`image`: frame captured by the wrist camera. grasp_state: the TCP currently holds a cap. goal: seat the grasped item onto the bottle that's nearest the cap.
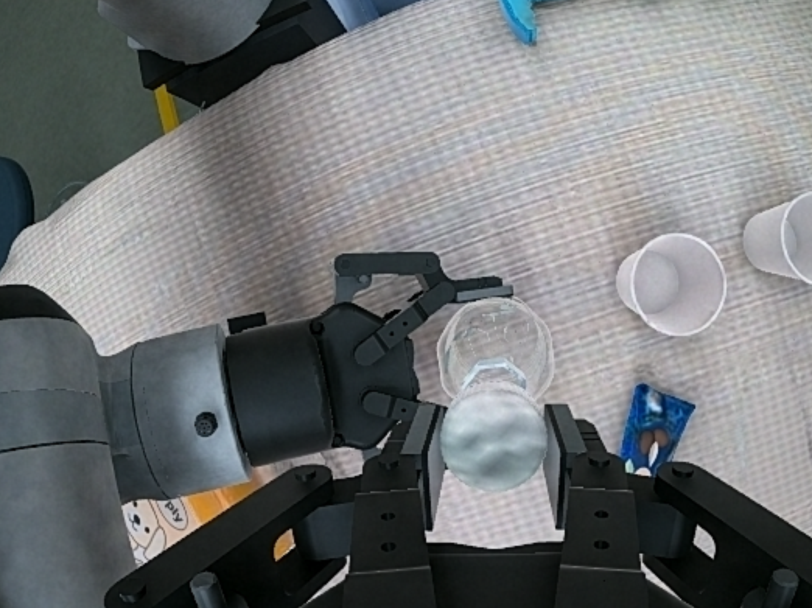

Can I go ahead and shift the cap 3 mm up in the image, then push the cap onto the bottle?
Yes. It's already straight, so go ahead.
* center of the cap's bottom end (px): (493, 427)
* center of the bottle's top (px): (494, 395)
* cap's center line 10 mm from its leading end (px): (493, 436)
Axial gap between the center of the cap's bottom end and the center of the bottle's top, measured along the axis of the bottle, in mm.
Hard to tell when looking along the axis: about 19 to 39 mm. A look from the side would settle it.
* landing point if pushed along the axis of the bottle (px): (494, 403)
